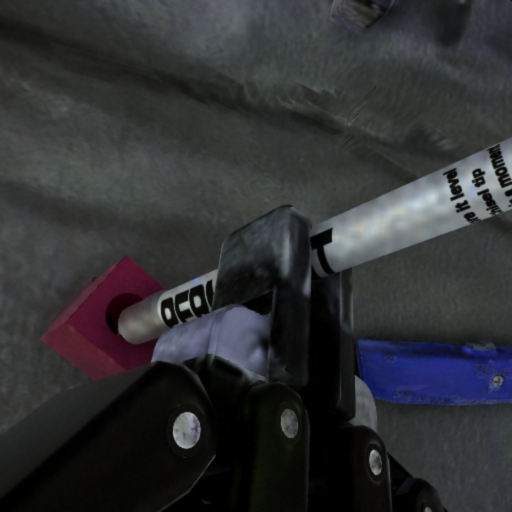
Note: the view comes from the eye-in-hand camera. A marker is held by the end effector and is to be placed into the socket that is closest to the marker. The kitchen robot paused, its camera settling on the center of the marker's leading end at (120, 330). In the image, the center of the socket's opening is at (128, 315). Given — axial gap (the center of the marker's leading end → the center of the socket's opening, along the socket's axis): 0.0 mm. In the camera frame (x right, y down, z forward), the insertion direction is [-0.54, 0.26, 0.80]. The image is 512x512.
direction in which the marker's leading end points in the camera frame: [-0.73, 0.32, 0.60]
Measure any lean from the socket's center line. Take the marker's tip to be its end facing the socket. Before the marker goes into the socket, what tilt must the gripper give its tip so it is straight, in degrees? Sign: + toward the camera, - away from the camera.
-16°
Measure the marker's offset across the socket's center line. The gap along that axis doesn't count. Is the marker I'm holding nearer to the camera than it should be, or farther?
It's nearer than it should be.
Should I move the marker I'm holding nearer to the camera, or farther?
I should move it farther.
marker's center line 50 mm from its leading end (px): (235, 284)
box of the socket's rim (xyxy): [105, 293, 150, 338]
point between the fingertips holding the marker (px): (288, 247)
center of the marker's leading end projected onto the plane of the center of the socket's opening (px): (120, 330)
